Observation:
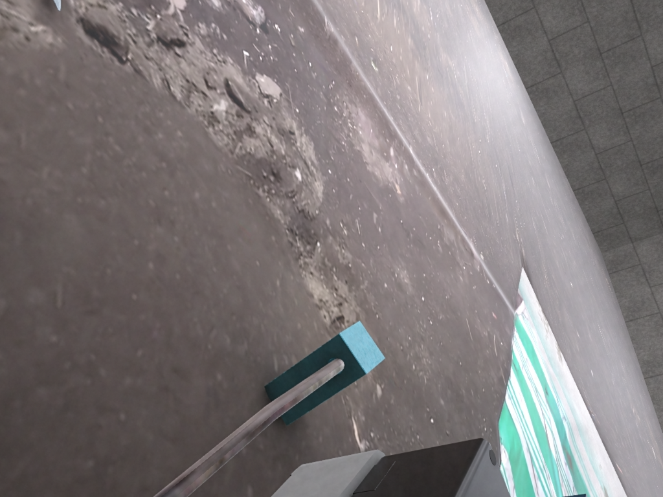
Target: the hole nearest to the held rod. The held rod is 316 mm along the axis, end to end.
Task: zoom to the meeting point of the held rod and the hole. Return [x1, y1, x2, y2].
[310, 330, 410, 430]
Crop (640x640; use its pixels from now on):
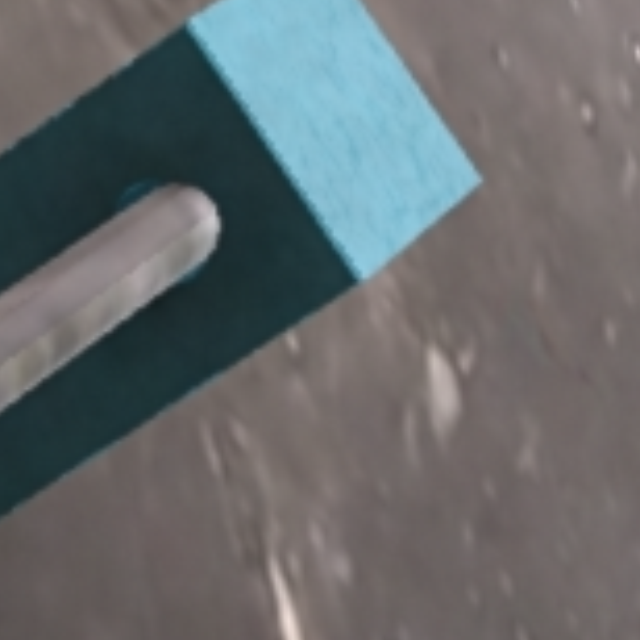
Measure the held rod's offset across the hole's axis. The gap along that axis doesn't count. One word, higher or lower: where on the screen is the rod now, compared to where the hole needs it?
higher
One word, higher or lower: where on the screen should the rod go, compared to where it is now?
lower
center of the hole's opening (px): (161, 232)
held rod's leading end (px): (190, 216)
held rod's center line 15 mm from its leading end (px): (121, 268)
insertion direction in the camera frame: [0.41, -0.12, 0.90]
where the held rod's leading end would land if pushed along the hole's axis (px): (220, 194)
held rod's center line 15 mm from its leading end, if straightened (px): (121, 266)
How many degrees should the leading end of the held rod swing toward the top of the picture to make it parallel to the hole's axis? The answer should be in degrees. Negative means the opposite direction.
-1
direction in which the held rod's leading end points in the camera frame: [0.41, -0.13, 0.90]
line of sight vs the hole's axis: 30°
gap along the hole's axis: 7.0 mm
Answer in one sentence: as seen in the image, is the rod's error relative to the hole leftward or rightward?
Its error is rightward.
